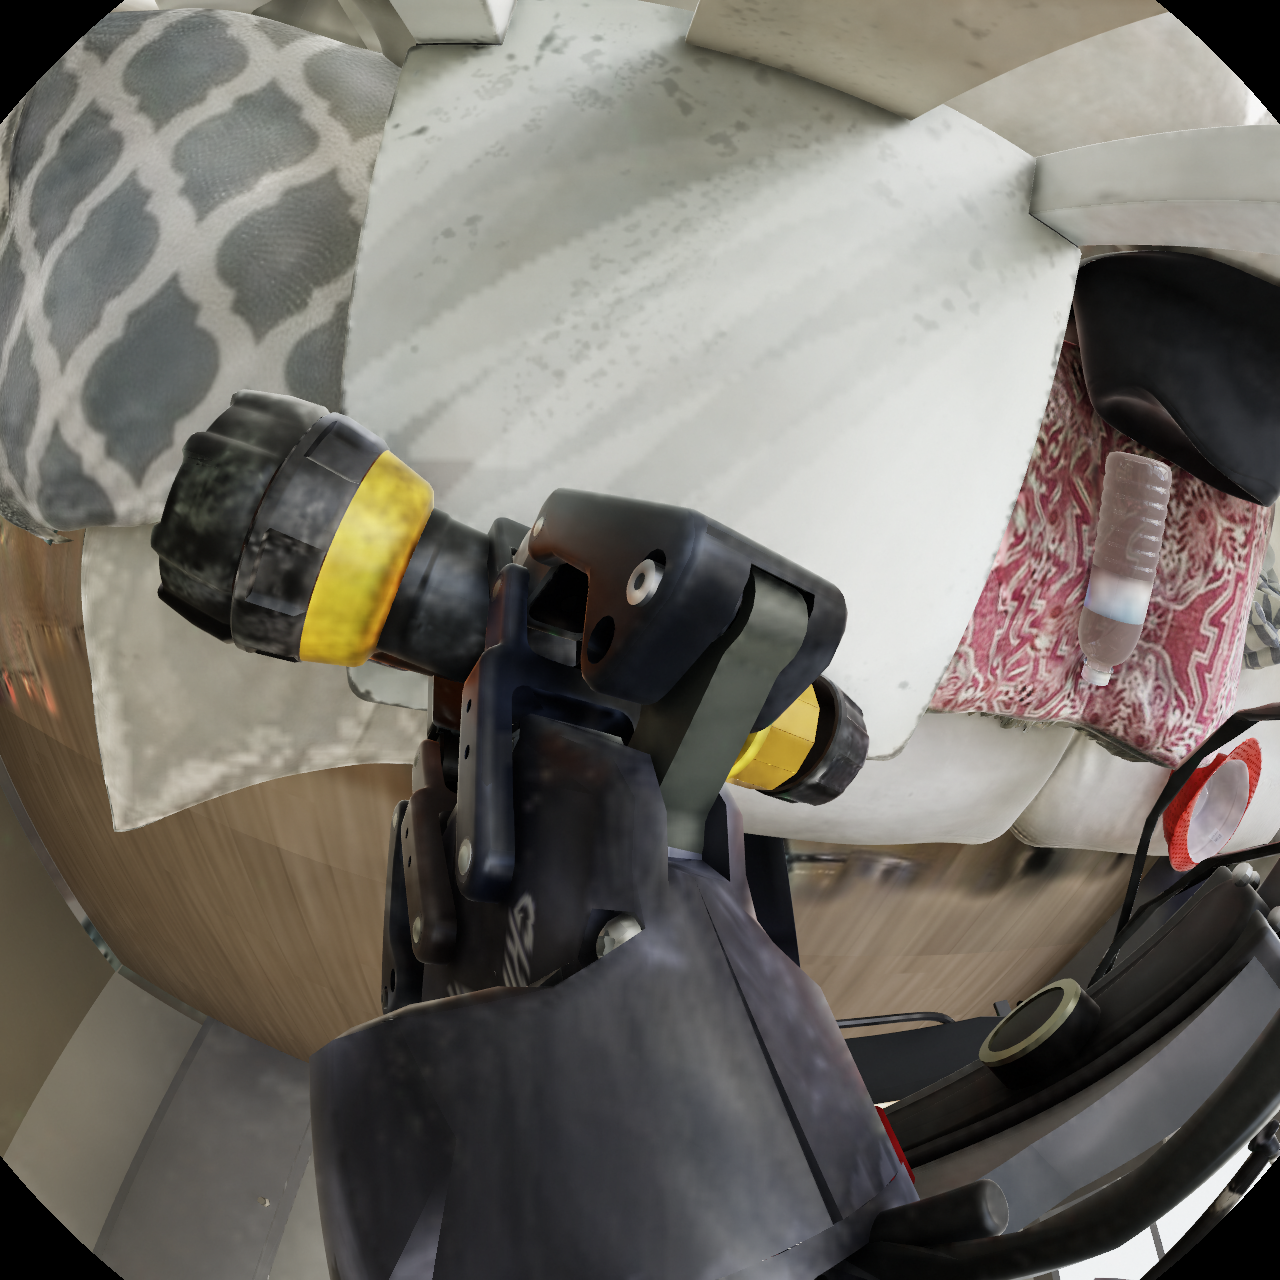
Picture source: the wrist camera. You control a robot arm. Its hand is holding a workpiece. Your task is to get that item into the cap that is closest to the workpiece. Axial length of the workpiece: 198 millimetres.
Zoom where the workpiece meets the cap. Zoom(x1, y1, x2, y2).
zoom(260, 220, 1050, 1010)
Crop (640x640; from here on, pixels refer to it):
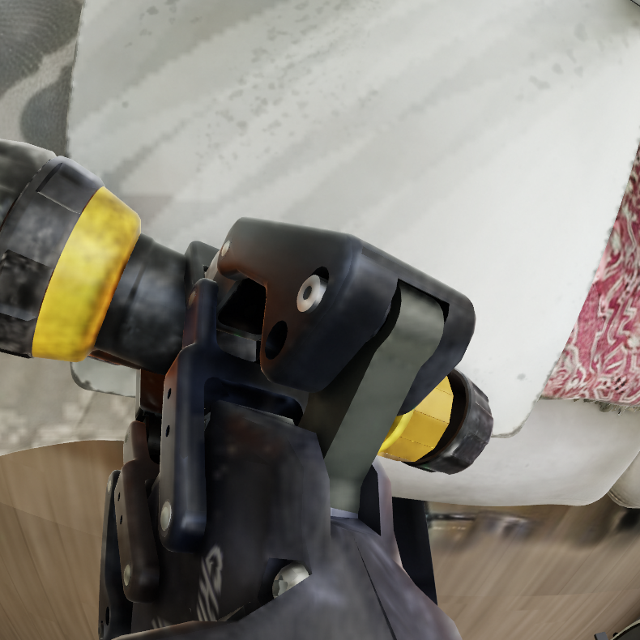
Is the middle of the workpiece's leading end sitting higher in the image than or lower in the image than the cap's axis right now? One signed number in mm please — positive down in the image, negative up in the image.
2.5
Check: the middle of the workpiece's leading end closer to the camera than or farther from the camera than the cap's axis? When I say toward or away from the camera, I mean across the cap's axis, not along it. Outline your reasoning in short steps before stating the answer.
Leading end at (414, 412), cap at (426, 413)
Gap along the axis ≈ 13.6 mm
Pushed straight in, it lands at (433, 424)
Its miss has a component of 11.5 px closer to the camera
Scale that way ≈ 1.38 px/mm
Offset = 11.5 / 1.38 = 8.3 mm
Final answer: closer
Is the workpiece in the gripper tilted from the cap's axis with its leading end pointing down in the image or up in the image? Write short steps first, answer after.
Leading end at (414, 412)
50 mm back along its center line: (323, 376)
If it were straight, that would be at (330, 362)
The difference has a component of 15.6 px down in the image
At about 2.54 px/mm, that's 15.6 / 2.54 = 6.1 mm
Its back end leans asin(6.1 / 50) = 7° that way, so its leading end points up in the image
Final answer: up
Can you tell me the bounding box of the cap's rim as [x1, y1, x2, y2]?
[391, 369, 465, 460]
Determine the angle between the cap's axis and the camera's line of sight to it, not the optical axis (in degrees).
49°
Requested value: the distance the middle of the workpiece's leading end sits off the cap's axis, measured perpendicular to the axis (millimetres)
8.7 mm
